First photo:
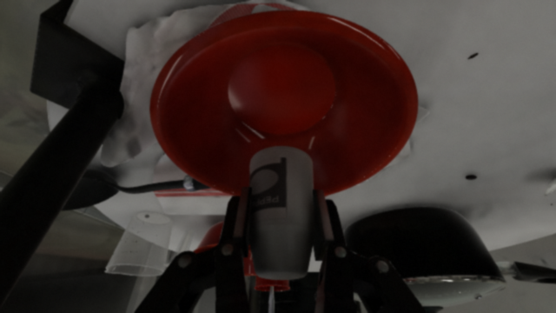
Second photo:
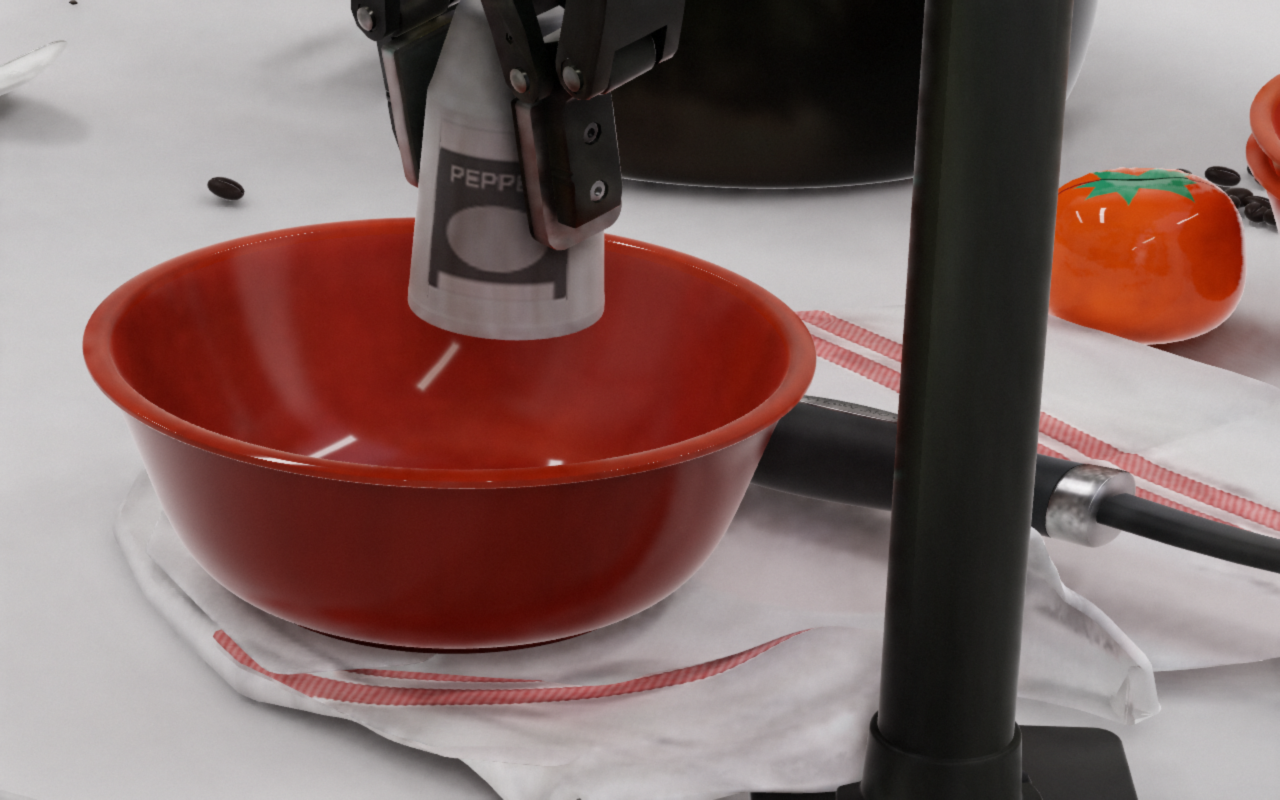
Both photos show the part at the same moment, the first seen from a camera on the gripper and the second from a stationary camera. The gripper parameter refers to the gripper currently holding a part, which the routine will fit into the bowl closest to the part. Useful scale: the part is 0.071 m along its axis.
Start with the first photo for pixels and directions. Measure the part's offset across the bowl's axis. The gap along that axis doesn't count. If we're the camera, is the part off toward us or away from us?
away from us
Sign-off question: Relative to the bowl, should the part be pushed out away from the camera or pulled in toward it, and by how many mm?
In toward the camera, 15 mm
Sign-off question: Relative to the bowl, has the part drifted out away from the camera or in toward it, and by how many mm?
Out away from the camera, 15 mm
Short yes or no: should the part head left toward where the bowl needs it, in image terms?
No
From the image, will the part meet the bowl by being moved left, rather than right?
No
